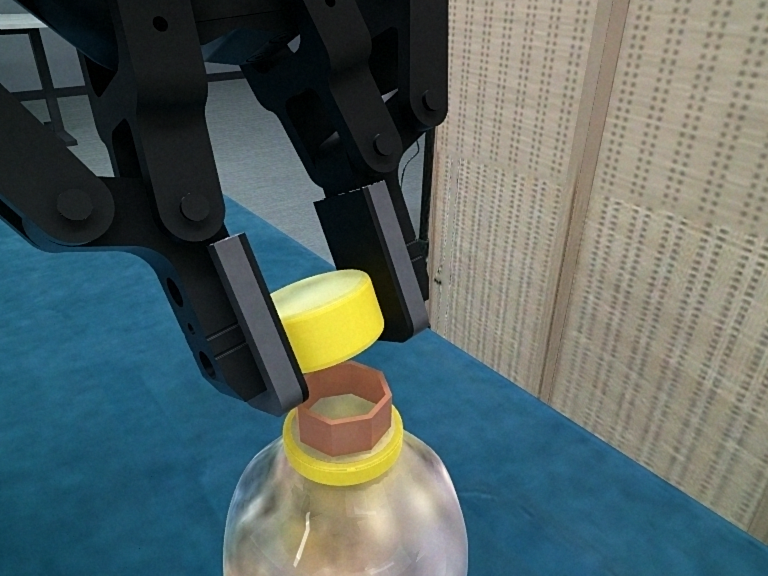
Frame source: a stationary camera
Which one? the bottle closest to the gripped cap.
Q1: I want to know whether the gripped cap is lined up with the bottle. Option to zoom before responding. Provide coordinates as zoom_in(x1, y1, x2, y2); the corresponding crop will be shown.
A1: zoom_in(250, 270, 440, 460)
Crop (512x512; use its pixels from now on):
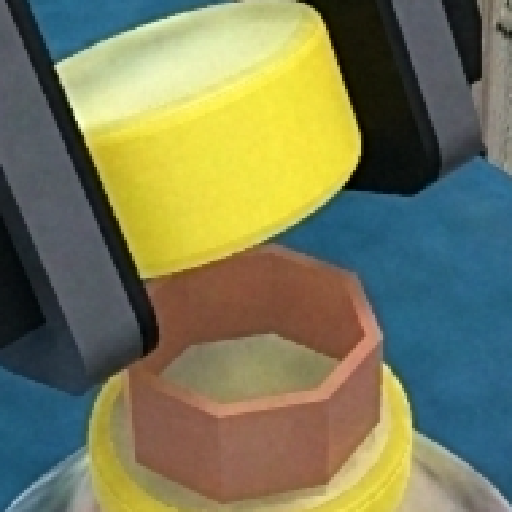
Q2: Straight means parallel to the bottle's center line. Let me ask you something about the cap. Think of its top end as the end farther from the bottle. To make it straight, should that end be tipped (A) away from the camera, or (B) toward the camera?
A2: B
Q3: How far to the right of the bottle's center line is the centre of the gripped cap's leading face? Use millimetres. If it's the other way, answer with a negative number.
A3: -3.4
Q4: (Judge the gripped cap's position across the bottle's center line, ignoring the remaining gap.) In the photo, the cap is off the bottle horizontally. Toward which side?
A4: The left side
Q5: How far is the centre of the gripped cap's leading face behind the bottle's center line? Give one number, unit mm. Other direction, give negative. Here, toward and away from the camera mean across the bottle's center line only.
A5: 3.6
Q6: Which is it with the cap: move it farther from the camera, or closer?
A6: Move it closer to the camera, 3.6 mm.
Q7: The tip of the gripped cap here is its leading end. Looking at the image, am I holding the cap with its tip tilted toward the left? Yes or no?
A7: No
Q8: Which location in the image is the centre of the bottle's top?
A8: [248, 323]
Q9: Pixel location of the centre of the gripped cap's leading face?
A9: [206, 201]
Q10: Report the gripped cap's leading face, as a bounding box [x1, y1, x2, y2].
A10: [45, 128, 365, 288]
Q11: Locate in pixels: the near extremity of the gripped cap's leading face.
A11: [194, 273]
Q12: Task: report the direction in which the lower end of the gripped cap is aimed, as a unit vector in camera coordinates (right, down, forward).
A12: [0.29, 0.91, 0.29]
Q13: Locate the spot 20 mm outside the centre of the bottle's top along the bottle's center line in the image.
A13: [243, 134]
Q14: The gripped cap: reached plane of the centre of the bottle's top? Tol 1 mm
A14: no
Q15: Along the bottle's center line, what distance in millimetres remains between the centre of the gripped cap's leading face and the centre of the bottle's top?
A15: 10.8 mm
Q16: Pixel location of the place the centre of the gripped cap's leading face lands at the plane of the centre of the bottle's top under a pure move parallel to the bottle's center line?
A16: [210, 299]
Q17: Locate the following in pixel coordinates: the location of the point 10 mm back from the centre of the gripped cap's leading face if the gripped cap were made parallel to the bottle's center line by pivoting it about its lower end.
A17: [201, 104]
